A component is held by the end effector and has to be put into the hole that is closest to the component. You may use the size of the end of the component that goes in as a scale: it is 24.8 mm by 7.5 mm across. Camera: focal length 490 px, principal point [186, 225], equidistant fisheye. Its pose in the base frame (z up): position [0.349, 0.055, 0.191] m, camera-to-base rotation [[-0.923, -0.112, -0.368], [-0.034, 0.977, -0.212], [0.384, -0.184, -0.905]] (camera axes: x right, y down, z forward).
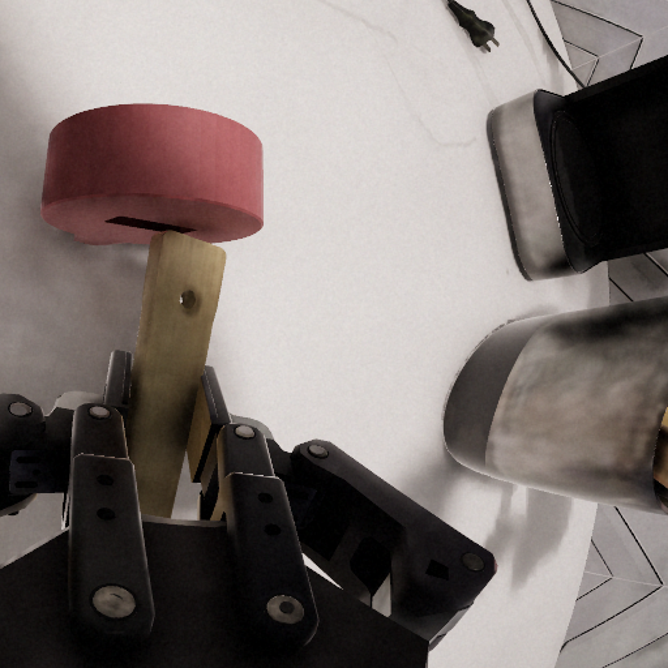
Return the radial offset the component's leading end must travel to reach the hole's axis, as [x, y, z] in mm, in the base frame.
[12.4, 0.0, -2.5]
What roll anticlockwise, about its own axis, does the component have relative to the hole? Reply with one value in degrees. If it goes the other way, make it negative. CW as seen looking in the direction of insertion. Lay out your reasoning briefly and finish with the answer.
Across its leading end, its midline runs from [159, 229] to [219, 248]
Matched to the hole, that would run from [159, 229] to [219, 248]
So it's rolled about 0°
So: 0
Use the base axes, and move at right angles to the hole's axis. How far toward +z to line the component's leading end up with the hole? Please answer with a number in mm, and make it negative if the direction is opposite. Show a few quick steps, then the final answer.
Move to the right ≈ -12.5 mm, along [-0.94, 0.00, 0.35]
Move further from the camera ≈ -2.0 mm, along [-0.35, 0.00, -0.94]
z: -12.5 × 0.35 + -2.0 × -0.94 = -2.5 mm
So: -2.5
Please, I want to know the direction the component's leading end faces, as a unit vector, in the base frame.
[-0.14, -0.99, -0.02]
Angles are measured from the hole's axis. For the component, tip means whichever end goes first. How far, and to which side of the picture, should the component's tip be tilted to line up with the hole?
7° to the left
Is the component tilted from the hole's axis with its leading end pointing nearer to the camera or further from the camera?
Further
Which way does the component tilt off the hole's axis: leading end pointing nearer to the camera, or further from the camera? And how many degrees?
4° further
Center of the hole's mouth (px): [151, 225]
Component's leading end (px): [191, 239]
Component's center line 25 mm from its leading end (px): [178, 317]
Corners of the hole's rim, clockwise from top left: [102, 221], [119, 215], [198, 229], [179, 234]
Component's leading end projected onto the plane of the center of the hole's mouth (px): [191, 228]
